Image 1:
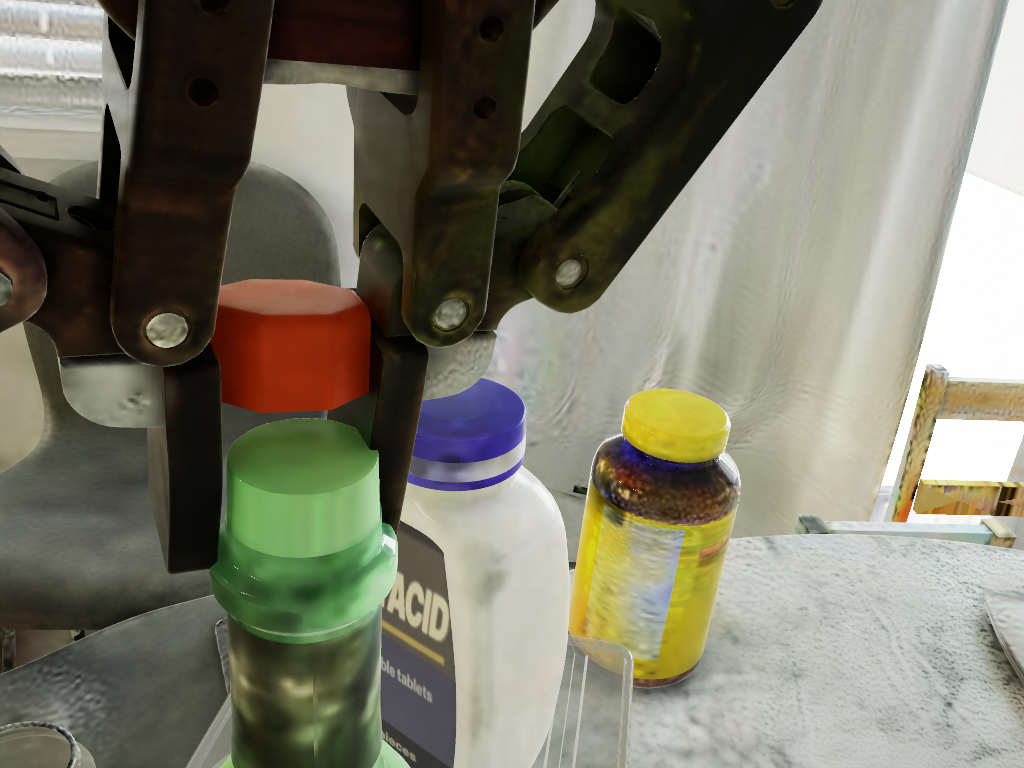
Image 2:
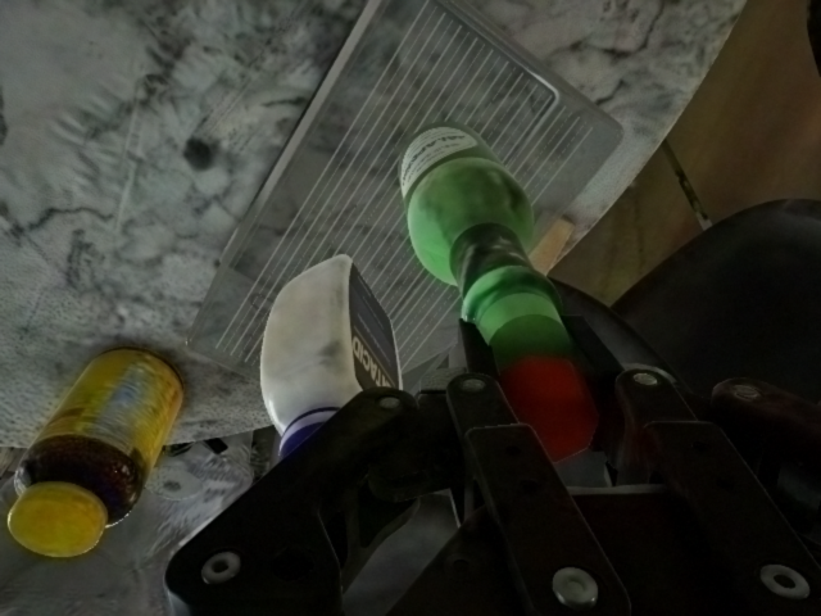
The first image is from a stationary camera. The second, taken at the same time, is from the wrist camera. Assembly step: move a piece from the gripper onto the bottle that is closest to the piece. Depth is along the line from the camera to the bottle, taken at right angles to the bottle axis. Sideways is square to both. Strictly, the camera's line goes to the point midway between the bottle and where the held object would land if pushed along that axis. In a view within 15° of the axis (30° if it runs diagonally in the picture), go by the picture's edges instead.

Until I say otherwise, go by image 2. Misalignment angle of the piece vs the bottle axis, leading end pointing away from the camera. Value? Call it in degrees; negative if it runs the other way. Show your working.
Leading end at [537, 392]
10 mm back along its center line: [545, 421]
If it were straight, that would be at [548, 417]
The difference has a component of 2.8 px away from the camera
At about 3.19 px/mm, that's 2.8 / 3.19 = 0.9 mm
Its tail end leans asin(0.9 / 10) = 5° that way, so its leading end points towards the camera
Final answer: -5

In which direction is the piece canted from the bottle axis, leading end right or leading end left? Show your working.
Leading end at [537, 392]
10 mm back along its center line: [545, 421]
If it were straight, that would be at [548, 417]
The difference has a component of 4.5 px left
At about 4.27 px/mm, that's 4.5 / 4.27 = 1.1 mm
Its tail end leans asin(1.1 / 10) = 6° that way, so its leading end points right
Final answer: right

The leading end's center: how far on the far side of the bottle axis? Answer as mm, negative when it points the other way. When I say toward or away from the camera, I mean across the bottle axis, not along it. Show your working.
Image 2: leading end at [537, 392], bottle at [528, 351]
Image 1: leading end at [284, 384], bottle at [303, 453]
Let g be the gap along the axis, d the offset away from image 2's camera, and s the offset to the right in image 2
s ≈ -2.1 mm
In image 2 it looks 10.2 mm out along the axis: 0.6 g + 0.8 d + 0.01 s = 10.2
In image 1 it looks 10.4 mm out along the axis: 0.85 g + 0.41 d - 0.32 s = 10.4
Solving: g = 8.3 mm, d = 6.6 mm
Final answer: 6.6
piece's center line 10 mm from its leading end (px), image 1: [285, 319]
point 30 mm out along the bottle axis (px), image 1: [300, 259]
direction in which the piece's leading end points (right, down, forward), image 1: [-0.08, 0.94, 0.32]
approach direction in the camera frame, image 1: [-0.09, 0.89, 0.45]
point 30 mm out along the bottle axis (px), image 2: [564, 428]
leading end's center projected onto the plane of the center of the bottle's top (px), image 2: [529, 373]
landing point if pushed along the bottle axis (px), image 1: [286, 431]

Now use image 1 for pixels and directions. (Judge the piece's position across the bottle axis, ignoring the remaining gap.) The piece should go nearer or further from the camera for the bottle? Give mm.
Nearer, 6.6 mm.

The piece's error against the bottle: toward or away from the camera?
Away
